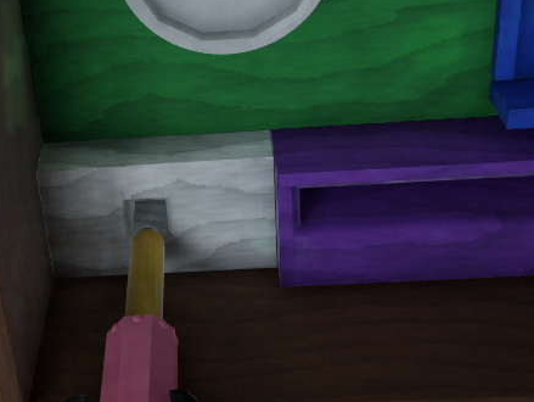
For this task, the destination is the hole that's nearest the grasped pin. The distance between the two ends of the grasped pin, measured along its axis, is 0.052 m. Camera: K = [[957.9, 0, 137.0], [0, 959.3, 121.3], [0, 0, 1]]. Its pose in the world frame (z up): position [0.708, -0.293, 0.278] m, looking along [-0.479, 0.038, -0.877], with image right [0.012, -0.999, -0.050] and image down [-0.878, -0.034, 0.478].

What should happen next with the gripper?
Move the grasped pin 2 mm nearer to the camera. Then guide it straight in.
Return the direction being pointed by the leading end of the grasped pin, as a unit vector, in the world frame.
[0.01, 0.01, -1.00]
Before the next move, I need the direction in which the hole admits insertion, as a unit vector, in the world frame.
[0.00, 0.00, -1.00]
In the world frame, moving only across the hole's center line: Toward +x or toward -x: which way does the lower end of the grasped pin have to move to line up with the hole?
+x
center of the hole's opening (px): [148, 219]
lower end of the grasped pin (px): [148, 233]
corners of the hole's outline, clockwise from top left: [124, 202], [168, 199], [172, 235], [129, 238]
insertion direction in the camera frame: [0.05, -0.48, 0.88]
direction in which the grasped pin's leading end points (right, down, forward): [0.04, -0.49, 0.87]
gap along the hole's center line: 2 mm
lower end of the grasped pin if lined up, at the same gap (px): [148, 223]
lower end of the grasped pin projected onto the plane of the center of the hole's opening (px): [148, 229]
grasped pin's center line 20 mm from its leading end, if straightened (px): [143, 301]
